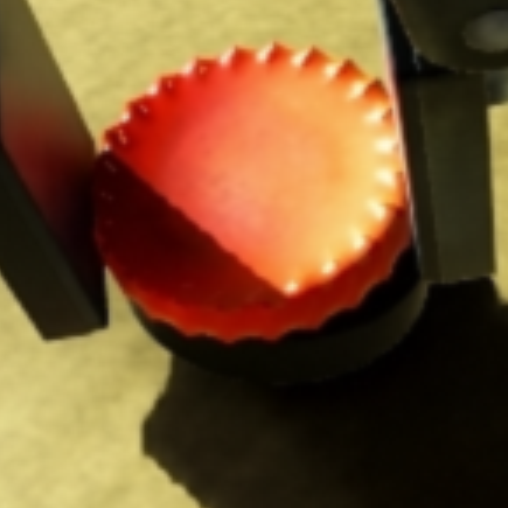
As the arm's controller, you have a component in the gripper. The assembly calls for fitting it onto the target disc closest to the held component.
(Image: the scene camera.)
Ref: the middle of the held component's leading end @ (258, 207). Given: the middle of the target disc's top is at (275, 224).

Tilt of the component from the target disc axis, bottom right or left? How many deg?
right, 11°
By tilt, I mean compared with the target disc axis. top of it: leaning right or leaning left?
left
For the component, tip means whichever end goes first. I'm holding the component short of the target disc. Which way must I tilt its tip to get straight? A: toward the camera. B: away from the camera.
A
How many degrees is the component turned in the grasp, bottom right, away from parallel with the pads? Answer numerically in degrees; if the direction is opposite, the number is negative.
0
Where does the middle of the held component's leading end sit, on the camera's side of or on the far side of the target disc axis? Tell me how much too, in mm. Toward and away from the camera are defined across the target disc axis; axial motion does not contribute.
camera's side, 4.0 mm
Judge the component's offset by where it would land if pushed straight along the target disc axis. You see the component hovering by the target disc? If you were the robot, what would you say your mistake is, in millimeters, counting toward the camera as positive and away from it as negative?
+4.0 mm
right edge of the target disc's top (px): (434, 228)
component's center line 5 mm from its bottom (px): (249, 176)
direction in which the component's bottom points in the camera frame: [0.21, 0.55, 0.81]
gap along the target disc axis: 6.2 mm
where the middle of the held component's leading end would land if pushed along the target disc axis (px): (258, 252)
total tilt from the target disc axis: 15°
